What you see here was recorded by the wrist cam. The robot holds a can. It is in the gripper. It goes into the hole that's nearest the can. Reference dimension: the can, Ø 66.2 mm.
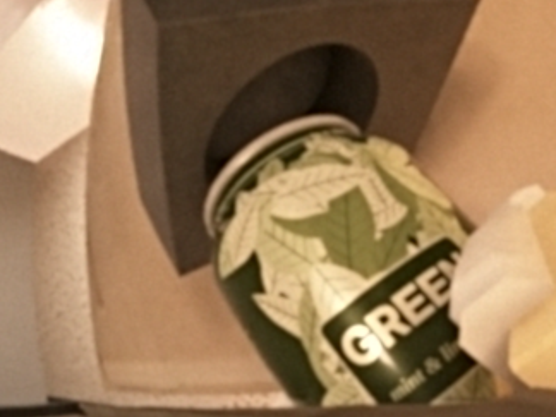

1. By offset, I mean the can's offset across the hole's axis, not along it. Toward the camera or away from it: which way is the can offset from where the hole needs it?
Toward
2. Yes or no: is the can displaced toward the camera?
Yes
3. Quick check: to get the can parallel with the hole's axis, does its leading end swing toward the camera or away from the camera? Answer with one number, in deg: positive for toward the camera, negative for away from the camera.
0
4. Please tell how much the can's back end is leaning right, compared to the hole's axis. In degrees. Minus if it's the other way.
-3
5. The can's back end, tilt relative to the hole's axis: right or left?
Left
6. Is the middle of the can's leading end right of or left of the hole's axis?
Left
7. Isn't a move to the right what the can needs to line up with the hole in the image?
Yes
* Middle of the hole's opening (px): (299, 135)
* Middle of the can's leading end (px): (286, 185)
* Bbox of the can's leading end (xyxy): [203, 114, 359, 243]
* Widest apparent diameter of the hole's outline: 209 px
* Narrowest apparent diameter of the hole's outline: 123 px
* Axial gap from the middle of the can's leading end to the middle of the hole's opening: 14 mm
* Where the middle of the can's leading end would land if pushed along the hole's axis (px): (263, 156)
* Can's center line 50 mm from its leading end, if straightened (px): (398, 312)
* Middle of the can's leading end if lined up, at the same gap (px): (323, 162)
